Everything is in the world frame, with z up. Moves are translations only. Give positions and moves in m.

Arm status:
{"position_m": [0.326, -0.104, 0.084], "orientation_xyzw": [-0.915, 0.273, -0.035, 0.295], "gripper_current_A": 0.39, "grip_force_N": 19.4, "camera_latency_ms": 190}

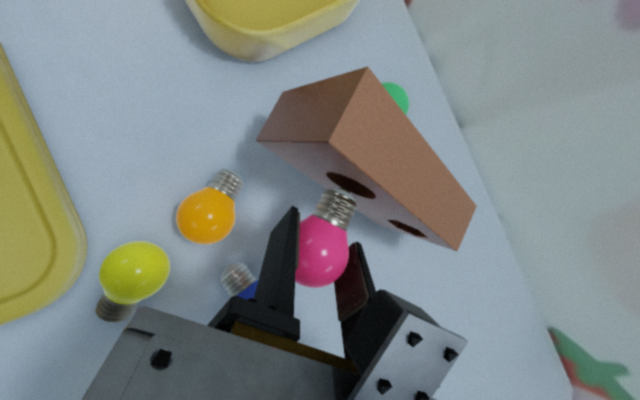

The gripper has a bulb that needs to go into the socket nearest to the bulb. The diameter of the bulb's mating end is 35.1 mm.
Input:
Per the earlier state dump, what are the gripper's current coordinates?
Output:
[0.326, -0.104, 0.084]
